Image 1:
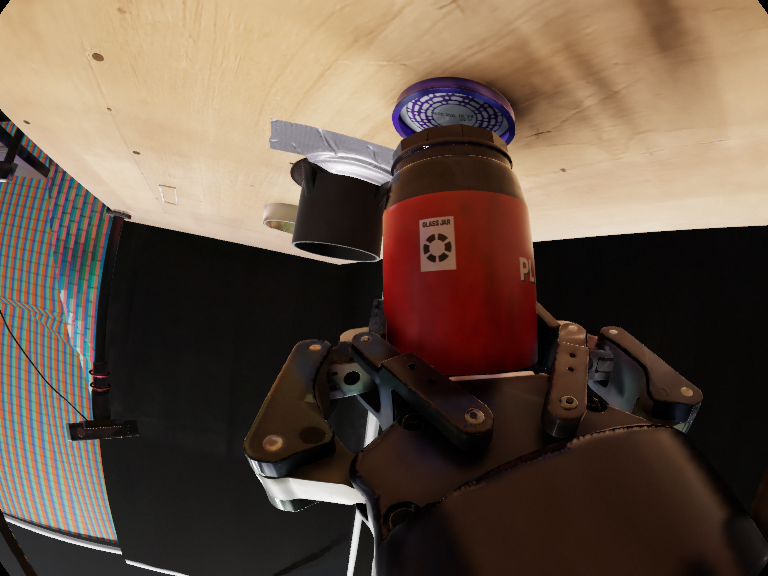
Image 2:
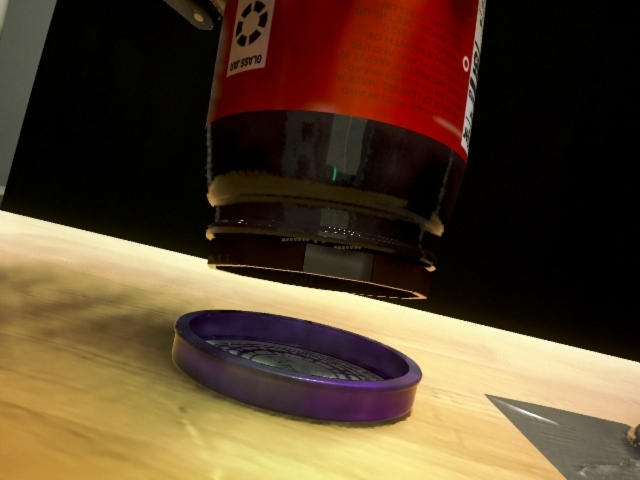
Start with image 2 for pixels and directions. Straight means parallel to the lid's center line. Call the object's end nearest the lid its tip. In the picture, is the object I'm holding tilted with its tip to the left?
No

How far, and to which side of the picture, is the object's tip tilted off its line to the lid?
4° to the right

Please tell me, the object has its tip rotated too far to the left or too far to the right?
Too far to the right.

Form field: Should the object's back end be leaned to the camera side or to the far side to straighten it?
The back end should be leaned 9° to the camera side.

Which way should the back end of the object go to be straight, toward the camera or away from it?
Toward the camera, by 9°.

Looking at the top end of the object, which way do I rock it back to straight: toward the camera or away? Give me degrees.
Toward the camera, 9°

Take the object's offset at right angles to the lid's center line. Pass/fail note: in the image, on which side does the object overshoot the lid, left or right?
Right

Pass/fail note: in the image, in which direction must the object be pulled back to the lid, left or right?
Left
